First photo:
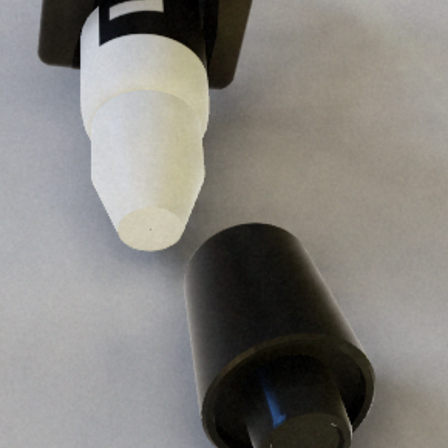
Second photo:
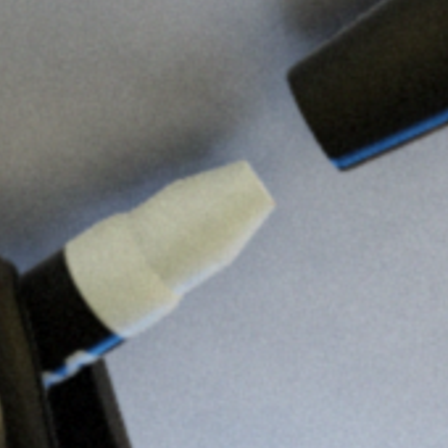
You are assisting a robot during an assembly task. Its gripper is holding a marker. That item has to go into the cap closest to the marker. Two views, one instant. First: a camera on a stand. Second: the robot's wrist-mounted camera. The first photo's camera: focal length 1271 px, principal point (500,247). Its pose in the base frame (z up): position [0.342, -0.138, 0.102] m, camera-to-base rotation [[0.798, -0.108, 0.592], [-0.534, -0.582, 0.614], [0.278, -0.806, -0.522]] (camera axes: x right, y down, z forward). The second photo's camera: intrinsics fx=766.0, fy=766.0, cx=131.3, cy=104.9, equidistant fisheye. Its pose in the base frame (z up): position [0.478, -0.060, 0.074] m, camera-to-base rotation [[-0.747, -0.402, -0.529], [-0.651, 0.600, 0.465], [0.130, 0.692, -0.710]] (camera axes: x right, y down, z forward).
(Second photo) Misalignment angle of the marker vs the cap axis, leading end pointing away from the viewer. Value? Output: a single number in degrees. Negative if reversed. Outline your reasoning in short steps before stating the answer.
Leading end at (259,183)
30 mm back along its center line: (92,294)
If it were straight, that would be at (95,268)
The difference has a component of 18.9 px toward the viewer
At about 3.14 px/mm, that's 18.9 / 3.14 = 6.0 mm
Its back end leans asin(6.0 / 30) = 12° that way, so its leading end points away from the viewer
=> 12
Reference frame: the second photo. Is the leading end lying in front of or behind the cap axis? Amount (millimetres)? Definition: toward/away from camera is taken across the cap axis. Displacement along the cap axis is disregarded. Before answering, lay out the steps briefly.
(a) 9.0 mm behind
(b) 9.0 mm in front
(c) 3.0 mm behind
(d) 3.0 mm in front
The second photo: leading end at (259,183), cap at (317,119)
The first photo: leading end at (150,229), cap at (247,274)
Let g be the gap along the axis, d the offset away from the second photo's camera, and s the offset downward in the second photo
s ≈ 3.8 mm
In the second photo it looks 11.7 mm out along the axis: 0.99 g - 0.15 d = 11.7
In the first photo it looks -9.6 mm across the axis (right is positive): -0.96 d - 0.26 s = -9.6
Solving: g = 13.2 mm, d = 9.0 mm
=> a
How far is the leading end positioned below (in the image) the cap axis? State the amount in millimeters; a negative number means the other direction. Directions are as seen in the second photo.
3.8
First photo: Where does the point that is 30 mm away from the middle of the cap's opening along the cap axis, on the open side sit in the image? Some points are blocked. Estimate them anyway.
(204,145)
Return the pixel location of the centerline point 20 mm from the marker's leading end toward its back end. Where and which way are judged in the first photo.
(146,123)
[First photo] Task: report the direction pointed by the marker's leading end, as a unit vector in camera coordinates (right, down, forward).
[0.20, 0.73, -0.65]
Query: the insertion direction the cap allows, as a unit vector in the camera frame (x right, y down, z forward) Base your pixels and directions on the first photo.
[0.35, 0.58, -0.74]
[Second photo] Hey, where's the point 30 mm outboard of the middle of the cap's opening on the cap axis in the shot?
(130,222)
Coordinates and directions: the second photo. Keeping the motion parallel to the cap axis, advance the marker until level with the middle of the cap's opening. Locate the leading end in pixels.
(339,139)
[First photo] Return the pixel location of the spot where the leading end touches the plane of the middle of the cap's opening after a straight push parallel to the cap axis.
(166,292)
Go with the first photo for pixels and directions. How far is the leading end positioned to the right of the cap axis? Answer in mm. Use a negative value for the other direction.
-9.7
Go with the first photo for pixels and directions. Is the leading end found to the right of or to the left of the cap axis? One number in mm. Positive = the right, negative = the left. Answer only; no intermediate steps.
-9.7
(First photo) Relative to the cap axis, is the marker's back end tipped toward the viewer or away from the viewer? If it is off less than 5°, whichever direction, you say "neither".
Toward
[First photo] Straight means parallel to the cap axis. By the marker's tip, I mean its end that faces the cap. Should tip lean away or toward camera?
toward
